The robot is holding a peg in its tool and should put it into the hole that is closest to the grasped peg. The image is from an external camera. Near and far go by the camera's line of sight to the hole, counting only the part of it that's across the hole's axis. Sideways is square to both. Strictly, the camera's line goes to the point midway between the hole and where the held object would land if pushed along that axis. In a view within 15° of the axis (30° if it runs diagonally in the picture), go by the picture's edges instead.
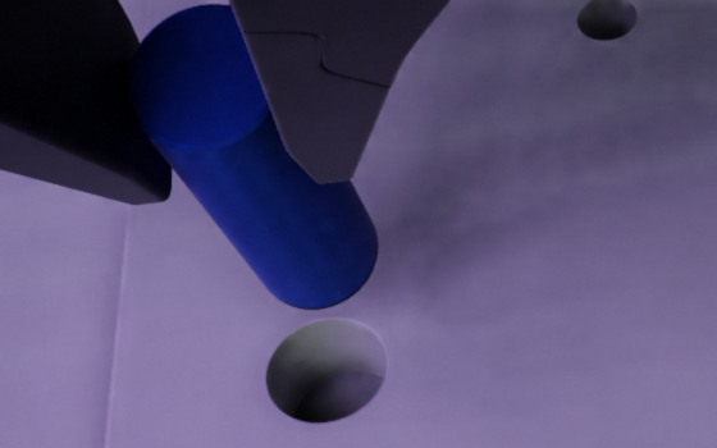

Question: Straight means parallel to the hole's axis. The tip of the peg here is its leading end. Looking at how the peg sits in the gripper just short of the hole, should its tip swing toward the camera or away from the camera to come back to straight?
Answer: Its tip should swing 15° toward the camera.
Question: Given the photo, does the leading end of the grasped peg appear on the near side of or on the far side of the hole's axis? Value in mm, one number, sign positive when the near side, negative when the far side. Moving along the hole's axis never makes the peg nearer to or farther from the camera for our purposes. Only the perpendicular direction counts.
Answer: -4.3
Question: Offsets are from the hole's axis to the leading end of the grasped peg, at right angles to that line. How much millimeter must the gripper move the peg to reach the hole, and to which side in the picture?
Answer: 4.9 mm to the left
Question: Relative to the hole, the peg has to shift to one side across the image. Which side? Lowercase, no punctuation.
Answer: left
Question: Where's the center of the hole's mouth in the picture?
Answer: (326, 369)
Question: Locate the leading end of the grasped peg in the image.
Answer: (317, 251)
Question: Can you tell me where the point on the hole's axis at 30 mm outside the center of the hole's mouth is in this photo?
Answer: (267, 235)
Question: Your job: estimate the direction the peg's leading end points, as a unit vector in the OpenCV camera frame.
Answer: [0.14, 0.26, 0.96]
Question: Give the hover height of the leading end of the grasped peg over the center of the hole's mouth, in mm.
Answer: 18.6 mm
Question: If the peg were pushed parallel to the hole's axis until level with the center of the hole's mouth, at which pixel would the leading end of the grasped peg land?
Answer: (349, 332)
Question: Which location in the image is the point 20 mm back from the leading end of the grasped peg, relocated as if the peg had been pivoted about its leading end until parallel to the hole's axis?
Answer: (276, 149)
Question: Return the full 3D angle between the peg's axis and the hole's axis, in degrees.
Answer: 16°
